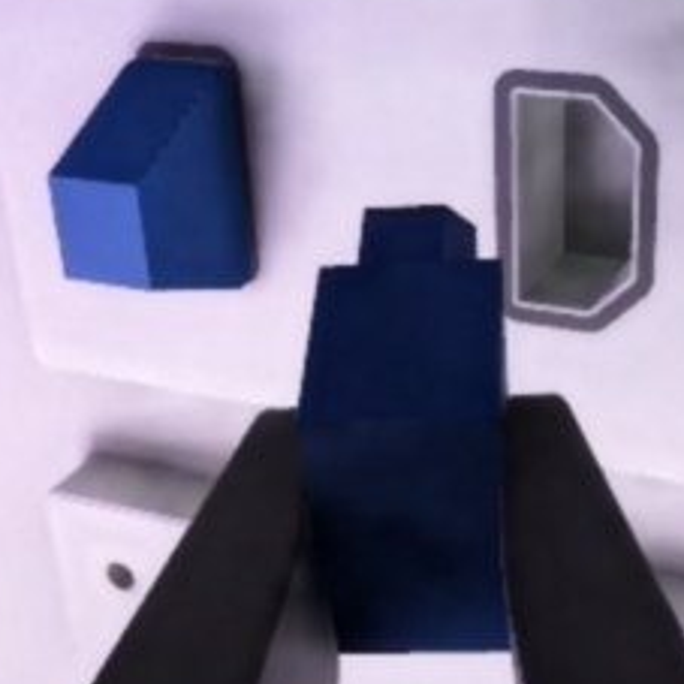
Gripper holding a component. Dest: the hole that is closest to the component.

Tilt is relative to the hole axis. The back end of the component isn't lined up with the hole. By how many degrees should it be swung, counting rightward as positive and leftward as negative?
-22°

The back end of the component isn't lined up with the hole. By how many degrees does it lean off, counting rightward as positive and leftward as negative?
+22°

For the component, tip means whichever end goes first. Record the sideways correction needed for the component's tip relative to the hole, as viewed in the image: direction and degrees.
Right, 22°

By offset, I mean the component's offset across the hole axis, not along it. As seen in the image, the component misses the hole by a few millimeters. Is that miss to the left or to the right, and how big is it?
To the left, 4.5 mm

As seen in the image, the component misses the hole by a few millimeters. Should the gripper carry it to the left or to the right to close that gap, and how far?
To the right, 4.5 mm

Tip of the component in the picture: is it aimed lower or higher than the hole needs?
higher
